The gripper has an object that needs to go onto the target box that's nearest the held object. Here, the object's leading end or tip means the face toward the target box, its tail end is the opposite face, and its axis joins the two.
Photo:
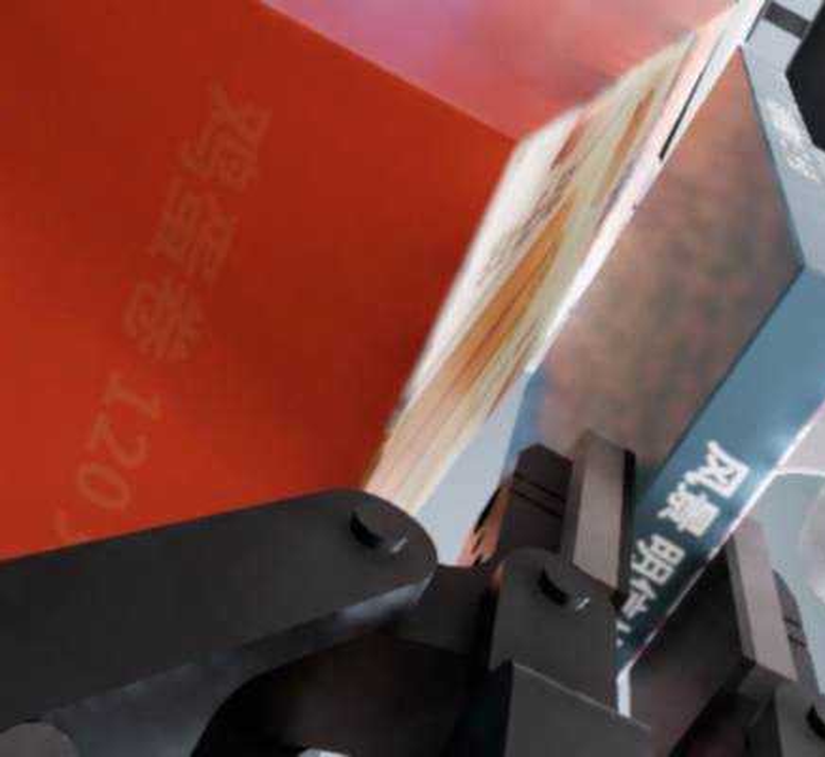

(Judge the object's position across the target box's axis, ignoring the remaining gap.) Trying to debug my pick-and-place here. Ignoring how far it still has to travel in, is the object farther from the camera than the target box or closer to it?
Closer
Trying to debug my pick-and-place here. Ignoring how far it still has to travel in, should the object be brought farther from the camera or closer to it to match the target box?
Farther
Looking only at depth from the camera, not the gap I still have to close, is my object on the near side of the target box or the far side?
It's on the near side.
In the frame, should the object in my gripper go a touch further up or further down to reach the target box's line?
up
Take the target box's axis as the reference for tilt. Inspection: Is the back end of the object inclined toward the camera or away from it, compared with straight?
The back end is inclined 10° away from the camera.
